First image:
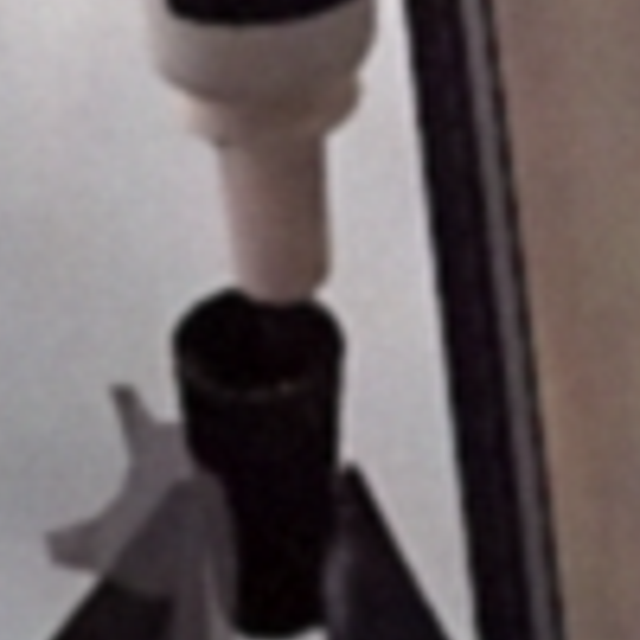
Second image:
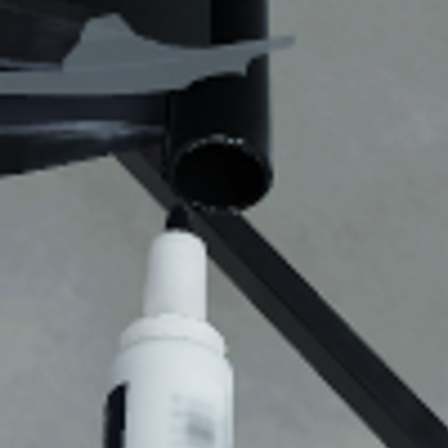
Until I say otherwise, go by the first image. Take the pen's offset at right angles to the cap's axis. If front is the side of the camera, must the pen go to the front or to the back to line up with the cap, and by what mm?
To the back, 4.6 mm.
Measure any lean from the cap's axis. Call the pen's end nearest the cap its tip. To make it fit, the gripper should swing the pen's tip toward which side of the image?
Left
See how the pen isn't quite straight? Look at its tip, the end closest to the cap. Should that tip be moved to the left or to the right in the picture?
Left
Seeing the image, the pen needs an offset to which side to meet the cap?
The left
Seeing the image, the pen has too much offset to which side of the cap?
The right
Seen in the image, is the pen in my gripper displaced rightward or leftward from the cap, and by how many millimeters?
Rightward, 2.5 mm
